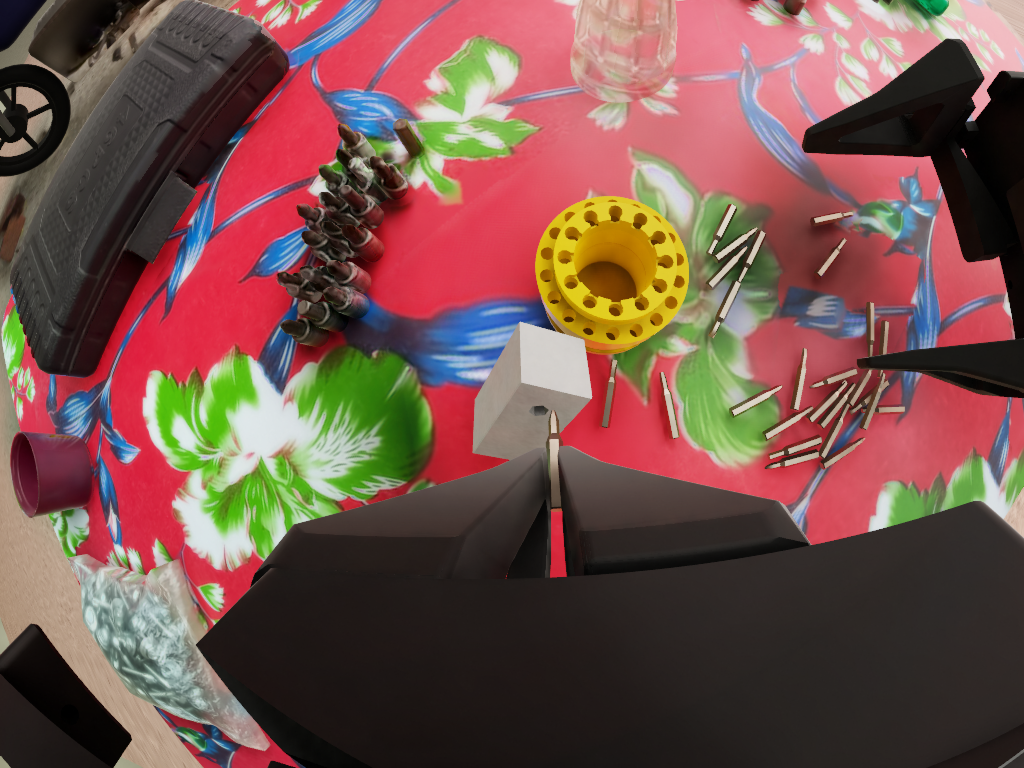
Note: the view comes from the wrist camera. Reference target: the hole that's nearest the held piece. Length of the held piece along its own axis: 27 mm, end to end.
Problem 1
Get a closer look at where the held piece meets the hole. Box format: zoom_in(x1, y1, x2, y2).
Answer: zoom_in(470, 320, 660, 510)
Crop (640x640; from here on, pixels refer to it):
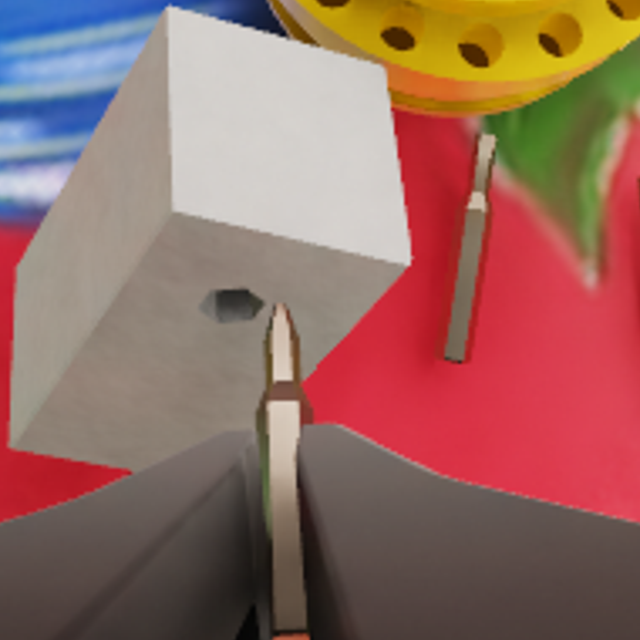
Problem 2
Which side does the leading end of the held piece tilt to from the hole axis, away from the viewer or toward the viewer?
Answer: toward
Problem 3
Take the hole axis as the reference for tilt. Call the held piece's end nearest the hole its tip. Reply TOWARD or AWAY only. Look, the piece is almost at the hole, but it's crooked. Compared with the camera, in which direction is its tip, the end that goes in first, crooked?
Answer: TOWARD
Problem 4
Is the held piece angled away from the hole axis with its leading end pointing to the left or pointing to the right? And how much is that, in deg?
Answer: right, 1°
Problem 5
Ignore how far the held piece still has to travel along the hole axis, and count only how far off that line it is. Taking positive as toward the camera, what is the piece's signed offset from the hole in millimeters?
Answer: +6.8 mm
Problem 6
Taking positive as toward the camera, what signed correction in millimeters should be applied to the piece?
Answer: -6.8 mm
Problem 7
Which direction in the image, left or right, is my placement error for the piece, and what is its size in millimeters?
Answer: Right, 4.0 mm
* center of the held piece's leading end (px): (280, 305)
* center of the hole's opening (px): (231, 306)
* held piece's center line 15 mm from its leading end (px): (287, 485)
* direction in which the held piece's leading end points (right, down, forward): [0.00, -0.87, 0.49]
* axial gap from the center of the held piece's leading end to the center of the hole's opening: 4.7 mm
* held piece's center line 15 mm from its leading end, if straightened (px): (292, 474)
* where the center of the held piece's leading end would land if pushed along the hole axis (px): (276, 256)
